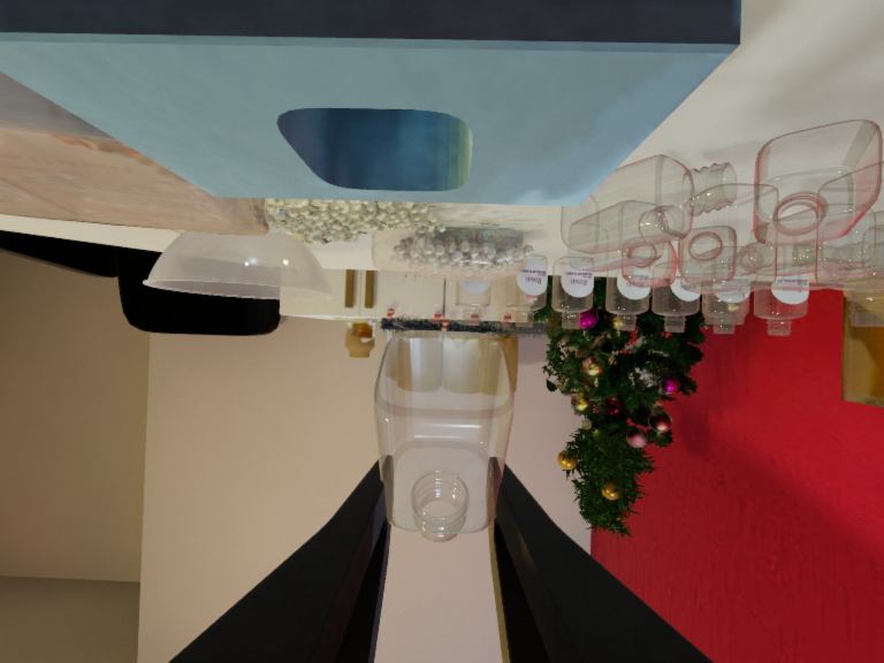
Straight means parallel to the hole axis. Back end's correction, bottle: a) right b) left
b
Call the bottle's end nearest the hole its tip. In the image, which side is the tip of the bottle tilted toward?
Left
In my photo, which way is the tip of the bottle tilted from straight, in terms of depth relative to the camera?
Toward the camera
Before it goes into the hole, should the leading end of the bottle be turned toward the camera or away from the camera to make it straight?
away
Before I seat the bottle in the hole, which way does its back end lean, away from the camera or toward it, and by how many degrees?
Away from the camera, by 34 degrees.
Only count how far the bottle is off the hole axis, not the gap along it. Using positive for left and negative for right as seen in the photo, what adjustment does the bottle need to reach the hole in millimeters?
+13.1 mm
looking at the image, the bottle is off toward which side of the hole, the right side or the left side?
the right side
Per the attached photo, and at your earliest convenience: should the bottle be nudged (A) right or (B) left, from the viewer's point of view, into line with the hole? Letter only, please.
B
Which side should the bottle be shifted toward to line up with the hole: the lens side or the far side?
the lens side
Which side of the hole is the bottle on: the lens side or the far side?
the far side
